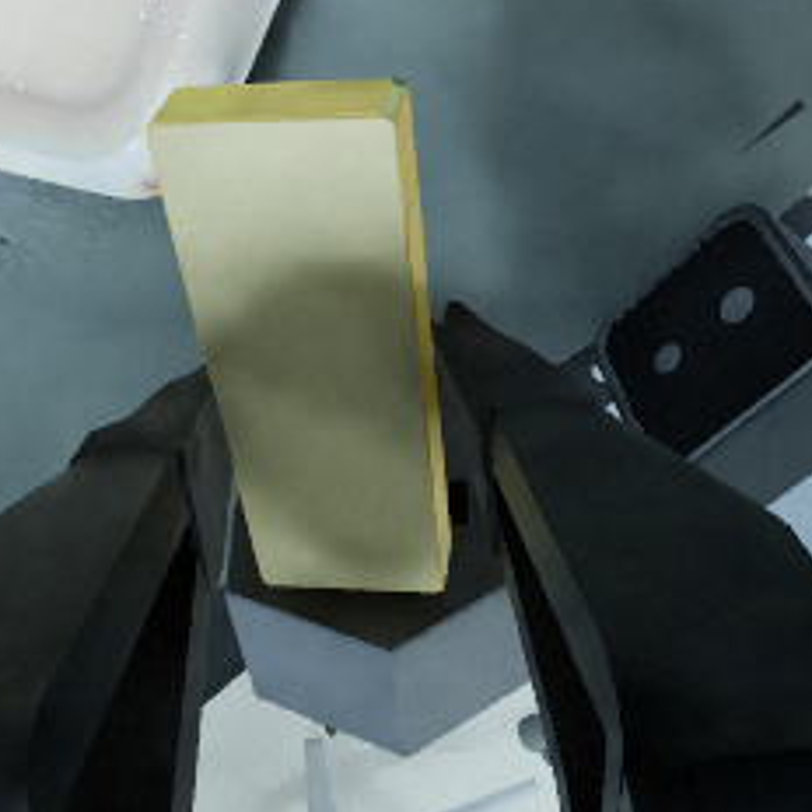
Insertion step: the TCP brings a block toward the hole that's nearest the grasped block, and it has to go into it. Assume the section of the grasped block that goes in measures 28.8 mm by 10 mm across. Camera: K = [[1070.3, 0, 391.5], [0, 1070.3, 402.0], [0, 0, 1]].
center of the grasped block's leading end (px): (357, 565)
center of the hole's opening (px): (383, 509)
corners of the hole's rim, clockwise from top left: (297, 496), (467, 479), (473, 524), (295, 541)
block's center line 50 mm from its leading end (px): (311, 302)
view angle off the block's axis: 43°
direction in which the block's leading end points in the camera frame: [0.10, 0.77, 0.63]
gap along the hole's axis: 2.5 mm
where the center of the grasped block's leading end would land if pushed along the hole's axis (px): (359, 576)

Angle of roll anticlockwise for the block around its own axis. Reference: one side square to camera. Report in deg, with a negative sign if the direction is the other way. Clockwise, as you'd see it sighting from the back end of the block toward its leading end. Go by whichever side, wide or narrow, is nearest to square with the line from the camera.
-17

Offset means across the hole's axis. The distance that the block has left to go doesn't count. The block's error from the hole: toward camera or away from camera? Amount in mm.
Toward camera, 13.8 mm.

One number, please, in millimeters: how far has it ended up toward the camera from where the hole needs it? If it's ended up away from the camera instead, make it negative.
+13.8 mm

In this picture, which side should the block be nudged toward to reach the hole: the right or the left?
It should be nudged toward the right.

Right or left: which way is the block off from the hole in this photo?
It's off to the left.

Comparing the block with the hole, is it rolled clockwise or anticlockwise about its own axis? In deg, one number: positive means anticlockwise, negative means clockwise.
-11

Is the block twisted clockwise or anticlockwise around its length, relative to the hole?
clockwise
